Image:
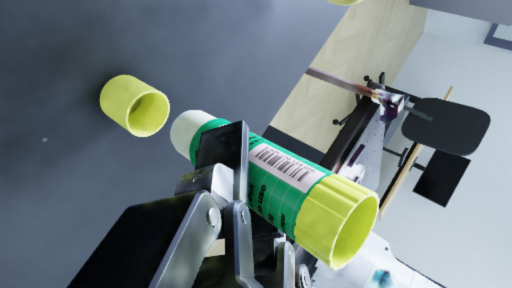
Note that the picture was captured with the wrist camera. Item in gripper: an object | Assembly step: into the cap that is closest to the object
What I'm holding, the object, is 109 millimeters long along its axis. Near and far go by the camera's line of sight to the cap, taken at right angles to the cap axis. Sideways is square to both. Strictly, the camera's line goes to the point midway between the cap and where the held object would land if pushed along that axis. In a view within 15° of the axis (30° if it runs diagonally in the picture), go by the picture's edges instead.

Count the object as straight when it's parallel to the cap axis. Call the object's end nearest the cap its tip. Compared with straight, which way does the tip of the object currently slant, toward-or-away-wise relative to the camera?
Away from the camera
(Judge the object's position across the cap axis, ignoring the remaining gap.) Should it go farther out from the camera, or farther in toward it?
Farther in toward the camera, 5.4 mm.
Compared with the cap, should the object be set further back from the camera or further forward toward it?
Further forward
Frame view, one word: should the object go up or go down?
down
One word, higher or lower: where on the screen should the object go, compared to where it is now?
lower
